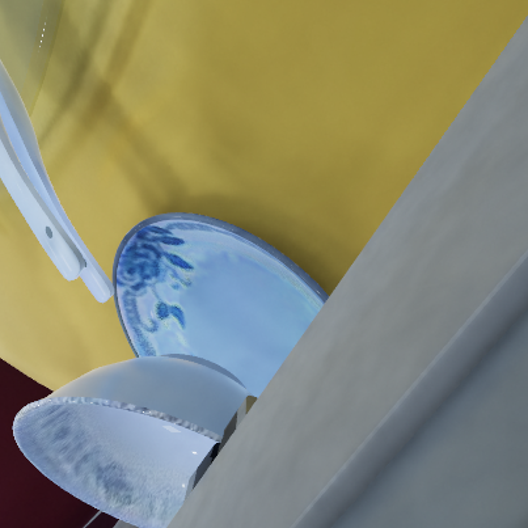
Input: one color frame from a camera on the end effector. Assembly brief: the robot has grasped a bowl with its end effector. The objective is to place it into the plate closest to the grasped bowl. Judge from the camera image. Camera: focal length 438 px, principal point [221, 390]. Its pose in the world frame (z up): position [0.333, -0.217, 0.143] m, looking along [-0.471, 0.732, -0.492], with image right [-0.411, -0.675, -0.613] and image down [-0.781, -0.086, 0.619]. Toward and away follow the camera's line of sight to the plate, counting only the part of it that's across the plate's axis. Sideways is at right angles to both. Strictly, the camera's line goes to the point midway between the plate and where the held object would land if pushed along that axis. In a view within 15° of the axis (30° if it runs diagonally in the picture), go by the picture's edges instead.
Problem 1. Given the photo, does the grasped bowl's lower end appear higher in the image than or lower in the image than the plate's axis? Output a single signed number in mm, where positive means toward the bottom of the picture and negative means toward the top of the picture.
-3.5
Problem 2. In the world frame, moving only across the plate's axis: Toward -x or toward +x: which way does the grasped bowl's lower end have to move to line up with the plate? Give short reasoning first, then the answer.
Move toward the bottom of the picture ≈ 3.5 mm, along [-0.86, -0.51, 0.00]
Move away from the viewer ≈ 20.8 mm, along [-0.51, 0.86, 0.00]
x: 3.5 × -0.86 + 20.8 × -0.51 = -13.6 mm
Answer: -x
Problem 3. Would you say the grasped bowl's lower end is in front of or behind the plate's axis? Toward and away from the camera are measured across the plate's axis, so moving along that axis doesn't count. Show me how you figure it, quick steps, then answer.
Leading end at [195, 392], plate at [226, 372]
Gap along the axis ≈ 31.2 mm
Pushed straight in, it lands at [238, 351]
Its miss has a component of 23.0 px toward the viewer
Scale that way ≈ 1.11 px/mm
Offset = 23.0 / 1.11 = 20.7 mm
Answer: In front
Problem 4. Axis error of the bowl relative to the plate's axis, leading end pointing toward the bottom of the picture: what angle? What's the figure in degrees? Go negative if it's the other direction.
-21
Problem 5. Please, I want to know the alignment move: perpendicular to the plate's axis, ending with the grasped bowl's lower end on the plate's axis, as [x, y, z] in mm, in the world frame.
[-13.6, 16.1, 0.0]
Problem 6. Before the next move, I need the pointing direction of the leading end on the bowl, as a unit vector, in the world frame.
[0.23, 0.30, -0.93]
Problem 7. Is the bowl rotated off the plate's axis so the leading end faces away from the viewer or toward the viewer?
Away
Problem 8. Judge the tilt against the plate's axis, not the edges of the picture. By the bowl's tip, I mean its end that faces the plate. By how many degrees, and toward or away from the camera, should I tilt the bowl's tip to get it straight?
8 degrees, toward the camera.
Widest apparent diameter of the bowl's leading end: 114 px
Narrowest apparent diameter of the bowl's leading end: 62 px
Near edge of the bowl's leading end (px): [219, 364]
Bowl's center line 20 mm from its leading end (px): [181, 429]
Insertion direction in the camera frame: [0.61, -0.62, 0.49]
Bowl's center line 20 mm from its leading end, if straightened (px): [165, 421]
